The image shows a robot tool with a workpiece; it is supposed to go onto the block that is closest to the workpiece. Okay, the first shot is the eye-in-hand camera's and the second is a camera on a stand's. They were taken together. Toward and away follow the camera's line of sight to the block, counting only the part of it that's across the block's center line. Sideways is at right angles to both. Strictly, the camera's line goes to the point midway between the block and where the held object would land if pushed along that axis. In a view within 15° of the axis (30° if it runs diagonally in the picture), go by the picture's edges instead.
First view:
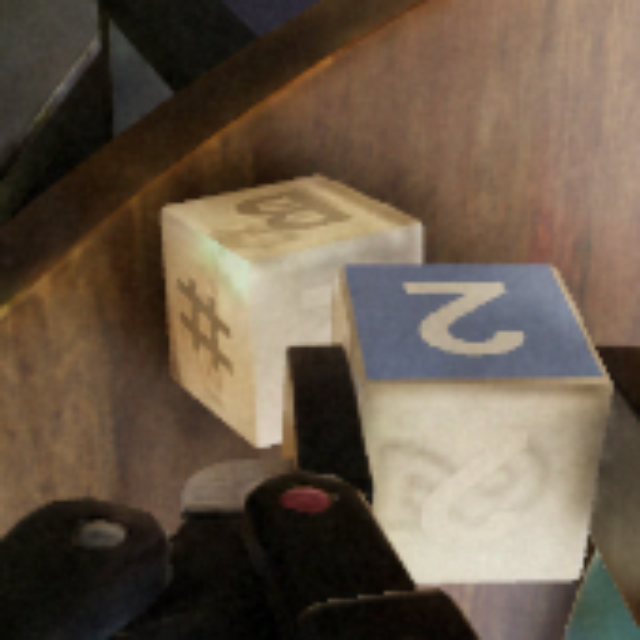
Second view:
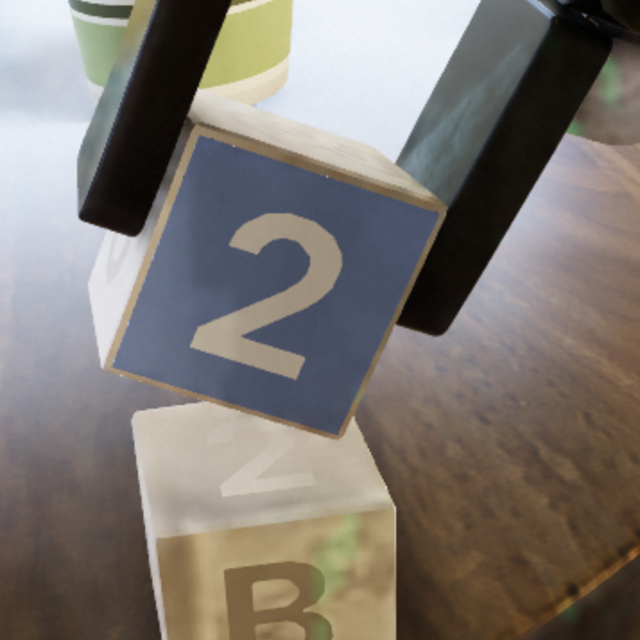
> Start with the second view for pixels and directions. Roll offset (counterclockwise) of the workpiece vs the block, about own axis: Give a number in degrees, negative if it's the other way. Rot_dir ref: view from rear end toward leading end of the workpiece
-1
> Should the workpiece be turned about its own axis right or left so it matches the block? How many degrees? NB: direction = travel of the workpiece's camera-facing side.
right, 1°
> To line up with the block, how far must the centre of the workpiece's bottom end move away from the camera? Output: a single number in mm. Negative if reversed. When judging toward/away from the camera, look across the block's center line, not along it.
1.9
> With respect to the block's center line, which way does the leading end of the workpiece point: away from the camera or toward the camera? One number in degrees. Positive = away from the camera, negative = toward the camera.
-11
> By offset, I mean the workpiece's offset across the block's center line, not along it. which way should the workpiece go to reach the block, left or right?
right
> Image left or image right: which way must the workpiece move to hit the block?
Image right
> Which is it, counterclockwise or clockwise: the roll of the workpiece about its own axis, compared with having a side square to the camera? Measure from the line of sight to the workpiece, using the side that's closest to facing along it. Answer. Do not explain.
counterclockwise
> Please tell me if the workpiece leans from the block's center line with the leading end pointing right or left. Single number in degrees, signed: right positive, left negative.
-25
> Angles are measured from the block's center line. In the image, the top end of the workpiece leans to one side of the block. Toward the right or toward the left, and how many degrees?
Toward the right, 25°
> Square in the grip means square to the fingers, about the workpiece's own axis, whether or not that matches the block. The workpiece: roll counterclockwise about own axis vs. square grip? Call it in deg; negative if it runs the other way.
0
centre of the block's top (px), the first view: (341, 335)
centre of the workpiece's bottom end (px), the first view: (436, 356)
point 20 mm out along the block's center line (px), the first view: (422, 386)
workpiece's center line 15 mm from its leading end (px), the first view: (454, 419)
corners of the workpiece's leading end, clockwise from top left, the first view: (333, 260), (556, 260), (530, 444), (323, 446)
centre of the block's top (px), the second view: (253, 453)
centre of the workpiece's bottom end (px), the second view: (204, 361)
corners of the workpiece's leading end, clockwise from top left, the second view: (84, 288), (290, 351), (343, 446), (98, 373)
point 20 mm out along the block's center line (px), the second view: (243, 319)
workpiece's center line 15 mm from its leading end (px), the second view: (249, 250)
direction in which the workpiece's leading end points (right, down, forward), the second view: [-0.31, 0.88, 0.35]
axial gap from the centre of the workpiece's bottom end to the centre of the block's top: 15.6 mm
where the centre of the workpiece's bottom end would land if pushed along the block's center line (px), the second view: (213, 464)
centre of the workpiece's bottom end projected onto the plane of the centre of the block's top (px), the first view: (372, 319)
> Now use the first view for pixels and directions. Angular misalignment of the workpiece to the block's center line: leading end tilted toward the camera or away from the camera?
away
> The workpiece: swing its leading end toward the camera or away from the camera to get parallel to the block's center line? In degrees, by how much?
toward, 17°
